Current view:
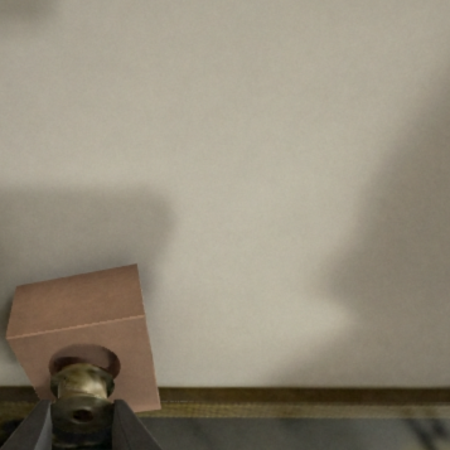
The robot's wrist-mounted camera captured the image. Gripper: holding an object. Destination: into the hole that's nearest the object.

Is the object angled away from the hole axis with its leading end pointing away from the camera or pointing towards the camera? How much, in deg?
1 degree away
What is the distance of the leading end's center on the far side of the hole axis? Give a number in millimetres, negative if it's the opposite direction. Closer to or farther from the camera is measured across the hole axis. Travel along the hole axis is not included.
5.0
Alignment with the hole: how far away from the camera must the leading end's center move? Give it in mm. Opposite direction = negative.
-5.0
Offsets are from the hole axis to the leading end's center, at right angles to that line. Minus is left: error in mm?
-0.6 mm
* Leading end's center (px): (82, 384)
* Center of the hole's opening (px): (84, 367)
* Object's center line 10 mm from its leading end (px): (82, 411)
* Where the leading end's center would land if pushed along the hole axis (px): (82, 377)
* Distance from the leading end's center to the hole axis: 5.0 mm
